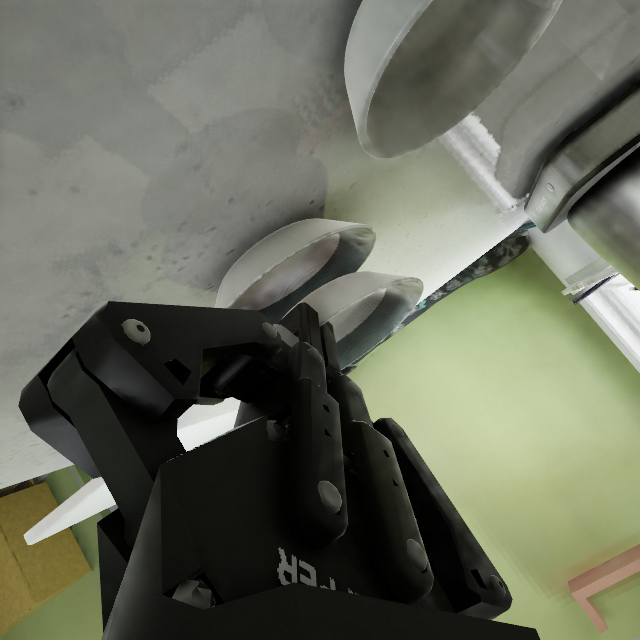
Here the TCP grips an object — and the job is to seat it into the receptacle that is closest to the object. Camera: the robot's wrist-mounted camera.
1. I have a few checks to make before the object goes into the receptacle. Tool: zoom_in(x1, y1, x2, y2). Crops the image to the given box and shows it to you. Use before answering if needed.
zoom_in(200, 130, 550, 480)
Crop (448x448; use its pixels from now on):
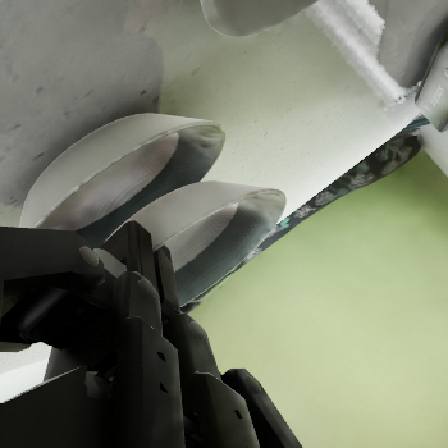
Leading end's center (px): (153, 231)
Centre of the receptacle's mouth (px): (124, 207)
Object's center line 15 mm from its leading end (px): (176, 263)
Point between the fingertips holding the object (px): (128, 255)
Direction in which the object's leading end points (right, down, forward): [-0.55, -0.78, 0.30]
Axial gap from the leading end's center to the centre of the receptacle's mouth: 11.8 mm
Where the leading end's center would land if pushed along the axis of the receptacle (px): (134, 205)
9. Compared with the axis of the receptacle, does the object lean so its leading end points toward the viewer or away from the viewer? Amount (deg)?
Away, 5.7°
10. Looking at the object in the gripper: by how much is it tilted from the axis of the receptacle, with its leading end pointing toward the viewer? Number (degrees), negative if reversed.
-5.7
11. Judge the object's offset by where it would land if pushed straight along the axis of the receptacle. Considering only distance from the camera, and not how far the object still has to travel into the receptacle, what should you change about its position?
Move it closer to the camera
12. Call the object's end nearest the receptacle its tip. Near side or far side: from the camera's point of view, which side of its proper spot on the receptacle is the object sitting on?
Far side
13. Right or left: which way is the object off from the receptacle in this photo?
It's off to the right.
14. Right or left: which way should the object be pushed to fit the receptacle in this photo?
It should be pushed to the left.
